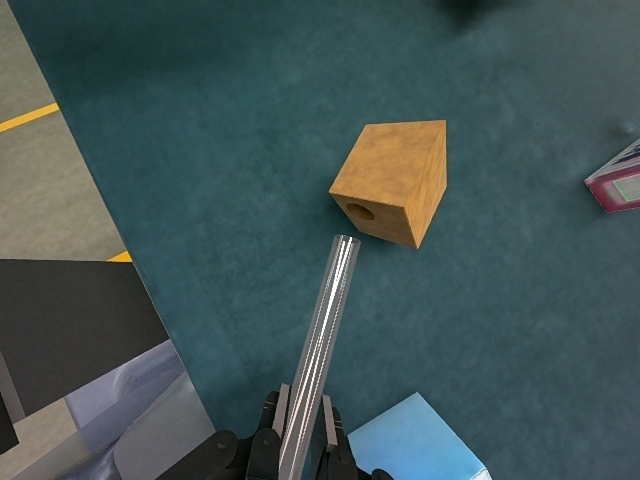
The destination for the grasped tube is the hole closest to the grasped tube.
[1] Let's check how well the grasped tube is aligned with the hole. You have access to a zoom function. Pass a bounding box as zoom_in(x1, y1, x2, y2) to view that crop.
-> zoom_in(270, 130, 480, 340)
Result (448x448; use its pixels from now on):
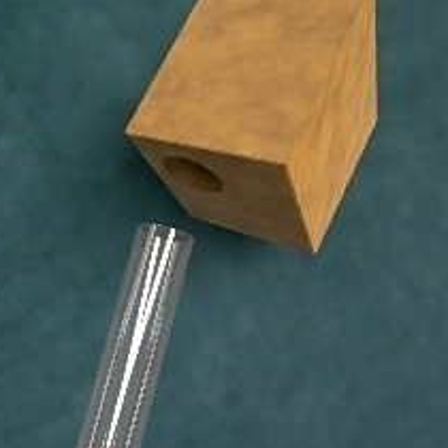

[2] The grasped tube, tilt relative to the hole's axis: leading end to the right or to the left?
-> left

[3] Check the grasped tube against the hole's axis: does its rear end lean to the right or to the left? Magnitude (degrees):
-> right, 12°

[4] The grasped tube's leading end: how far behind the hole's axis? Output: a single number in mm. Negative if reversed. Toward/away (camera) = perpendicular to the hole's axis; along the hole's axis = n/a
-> 2

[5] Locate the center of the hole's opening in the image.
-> (192, 175)

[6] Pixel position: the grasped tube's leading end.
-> (165, 232)

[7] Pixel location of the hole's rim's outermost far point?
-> (187, 185)

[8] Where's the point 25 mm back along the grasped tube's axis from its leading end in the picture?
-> (146, 303)

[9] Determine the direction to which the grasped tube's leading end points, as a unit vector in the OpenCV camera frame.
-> [0.28, -0.94, 0.18]

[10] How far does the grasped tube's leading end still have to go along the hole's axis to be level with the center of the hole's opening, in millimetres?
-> 22 mm

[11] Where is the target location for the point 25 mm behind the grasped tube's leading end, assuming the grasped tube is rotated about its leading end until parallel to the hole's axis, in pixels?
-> (132, 297)

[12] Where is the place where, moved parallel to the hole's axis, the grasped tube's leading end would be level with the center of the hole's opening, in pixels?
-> (193, 178)
